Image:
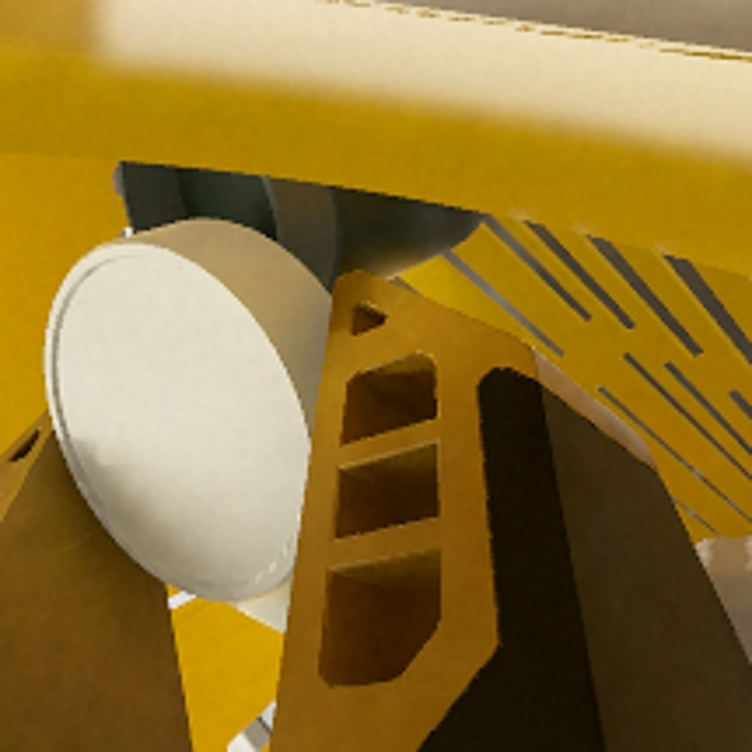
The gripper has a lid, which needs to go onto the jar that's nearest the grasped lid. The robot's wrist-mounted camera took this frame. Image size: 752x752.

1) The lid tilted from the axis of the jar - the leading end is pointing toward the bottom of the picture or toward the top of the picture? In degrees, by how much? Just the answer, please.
Down, 1°
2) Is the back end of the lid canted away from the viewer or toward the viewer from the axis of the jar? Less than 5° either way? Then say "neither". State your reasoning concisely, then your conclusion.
If it were straight, the lid would be seen about 62° from end-on
It's seen about 47° from end-on
Its back end leans 62 - 47 = 15° toward the viewer, so its leading end points away from the viewer
Answer: Toward
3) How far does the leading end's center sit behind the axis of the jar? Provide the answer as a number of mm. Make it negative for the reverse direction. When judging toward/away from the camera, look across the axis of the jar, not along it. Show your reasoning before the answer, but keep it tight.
Leading end at (226, 386), jar at (191, 214)
Gap along the axis ≈ 9.1 mm
Pushed straight on, it lands at (269, 363)
Its miss has a component of 12.8 px toward the viewer
Scale that way ≈ 3.09 px/mm
Offset = 12.8 / 3.09 = 4.1 mm
Answer: -4.1
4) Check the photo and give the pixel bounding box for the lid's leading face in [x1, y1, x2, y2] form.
[110, 218, 378, 551]
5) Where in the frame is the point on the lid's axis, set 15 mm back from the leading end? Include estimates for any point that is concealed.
(159, 423)
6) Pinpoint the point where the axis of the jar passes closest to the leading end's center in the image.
(146, 229)
